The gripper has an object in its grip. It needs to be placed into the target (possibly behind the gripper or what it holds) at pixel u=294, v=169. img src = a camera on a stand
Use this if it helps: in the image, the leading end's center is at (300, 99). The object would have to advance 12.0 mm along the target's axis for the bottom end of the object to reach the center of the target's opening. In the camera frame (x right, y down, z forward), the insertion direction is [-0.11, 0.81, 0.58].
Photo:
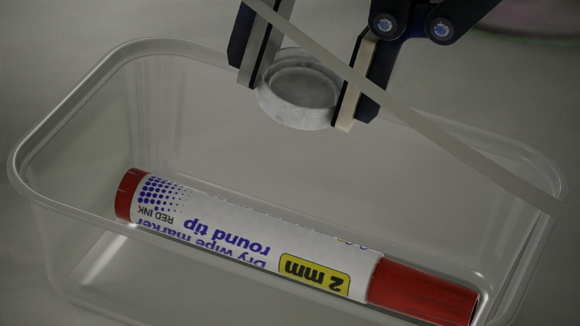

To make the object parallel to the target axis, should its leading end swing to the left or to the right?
right
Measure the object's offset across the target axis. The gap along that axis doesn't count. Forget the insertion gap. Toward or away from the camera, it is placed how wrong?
Too far away from the camera
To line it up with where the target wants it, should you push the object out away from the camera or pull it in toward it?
Pull in
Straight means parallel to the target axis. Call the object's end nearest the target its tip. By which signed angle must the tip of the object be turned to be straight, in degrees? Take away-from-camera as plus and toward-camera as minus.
-7.3°
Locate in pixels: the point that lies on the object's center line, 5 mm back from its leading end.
(303, 88)
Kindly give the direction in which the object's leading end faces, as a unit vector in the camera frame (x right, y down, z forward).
[-0.19, 0.71, 0.68]
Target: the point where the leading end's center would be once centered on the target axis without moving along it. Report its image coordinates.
(298, 140)
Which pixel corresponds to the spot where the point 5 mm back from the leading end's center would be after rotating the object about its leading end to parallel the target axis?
(302, 86)
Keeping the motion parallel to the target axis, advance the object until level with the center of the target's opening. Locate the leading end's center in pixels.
(296, 127)
